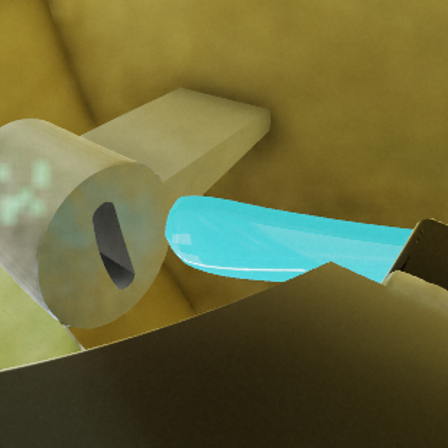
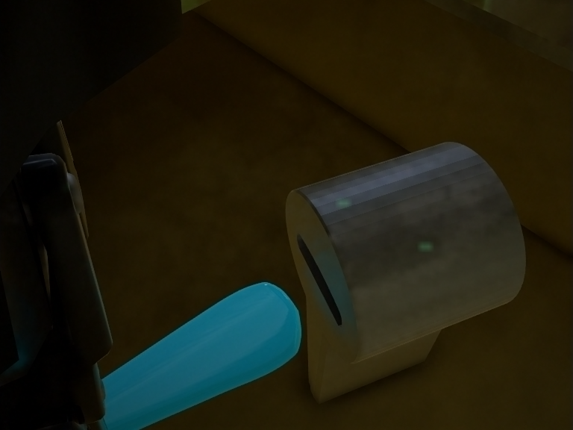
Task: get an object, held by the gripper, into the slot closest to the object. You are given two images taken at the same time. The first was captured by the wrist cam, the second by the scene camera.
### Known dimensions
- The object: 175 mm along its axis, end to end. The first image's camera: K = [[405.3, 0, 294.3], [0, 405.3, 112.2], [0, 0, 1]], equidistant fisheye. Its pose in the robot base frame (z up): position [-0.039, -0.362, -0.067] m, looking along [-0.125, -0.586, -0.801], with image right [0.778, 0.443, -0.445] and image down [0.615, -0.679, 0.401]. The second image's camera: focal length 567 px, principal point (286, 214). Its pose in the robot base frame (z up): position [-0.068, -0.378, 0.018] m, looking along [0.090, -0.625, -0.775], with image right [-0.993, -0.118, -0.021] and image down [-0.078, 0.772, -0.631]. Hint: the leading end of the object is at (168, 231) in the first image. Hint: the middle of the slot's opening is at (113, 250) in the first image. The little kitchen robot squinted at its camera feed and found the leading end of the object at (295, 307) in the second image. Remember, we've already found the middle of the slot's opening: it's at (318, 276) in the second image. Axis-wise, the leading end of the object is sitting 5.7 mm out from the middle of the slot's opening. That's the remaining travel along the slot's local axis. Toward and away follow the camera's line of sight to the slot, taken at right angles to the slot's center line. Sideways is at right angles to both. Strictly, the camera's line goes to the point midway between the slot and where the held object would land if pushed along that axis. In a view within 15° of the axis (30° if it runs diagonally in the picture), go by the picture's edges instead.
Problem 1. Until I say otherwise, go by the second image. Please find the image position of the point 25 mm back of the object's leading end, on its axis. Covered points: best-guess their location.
(216, 349)
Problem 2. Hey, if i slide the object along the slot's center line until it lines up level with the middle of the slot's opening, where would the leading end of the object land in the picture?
(314, 300)
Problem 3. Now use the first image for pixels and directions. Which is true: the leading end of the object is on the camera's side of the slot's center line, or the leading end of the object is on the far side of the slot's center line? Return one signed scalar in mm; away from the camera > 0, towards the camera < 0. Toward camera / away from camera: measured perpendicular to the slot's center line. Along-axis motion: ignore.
9.5
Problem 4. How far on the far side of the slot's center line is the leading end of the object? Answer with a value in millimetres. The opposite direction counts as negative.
9.5
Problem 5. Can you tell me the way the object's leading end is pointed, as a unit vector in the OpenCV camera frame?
[-0.99, -0.08, 0.12]
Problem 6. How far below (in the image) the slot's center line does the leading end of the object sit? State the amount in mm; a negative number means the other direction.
-11.5
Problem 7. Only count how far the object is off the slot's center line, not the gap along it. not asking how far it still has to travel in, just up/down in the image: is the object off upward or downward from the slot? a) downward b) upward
b
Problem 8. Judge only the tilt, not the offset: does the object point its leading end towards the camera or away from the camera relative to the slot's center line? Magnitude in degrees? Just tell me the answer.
10 deg towards
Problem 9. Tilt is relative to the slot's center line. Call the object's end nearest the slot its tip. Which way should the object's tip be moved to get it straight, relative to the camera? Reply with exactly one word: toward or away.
away
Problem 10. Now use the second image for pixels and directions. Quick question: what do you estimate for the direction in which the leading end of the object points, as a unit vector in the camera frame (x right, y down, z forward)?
[0.88, -0.48, -0.04]
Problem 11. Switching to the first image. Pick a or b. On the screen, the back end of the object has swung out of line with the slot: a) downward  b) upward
b
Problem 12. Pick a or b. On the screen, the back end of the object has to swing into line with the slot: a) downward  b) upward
a
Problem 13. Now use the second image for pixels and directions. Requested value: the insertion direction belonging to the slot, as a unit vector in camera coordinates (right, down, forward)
[0.93, -0.30, 0.22]
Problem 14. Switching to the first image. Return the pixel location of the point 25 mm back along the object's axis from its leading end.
(260, 246)
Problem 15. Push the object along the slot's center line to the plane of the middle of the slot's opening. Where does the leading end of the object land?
(153, 223)
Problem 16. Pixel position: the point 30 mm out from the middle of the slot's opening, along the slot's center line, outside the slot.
(209, 304)
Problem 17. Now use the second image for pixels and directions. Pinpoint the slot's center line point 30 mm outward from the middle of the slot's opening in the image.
(206, 316)
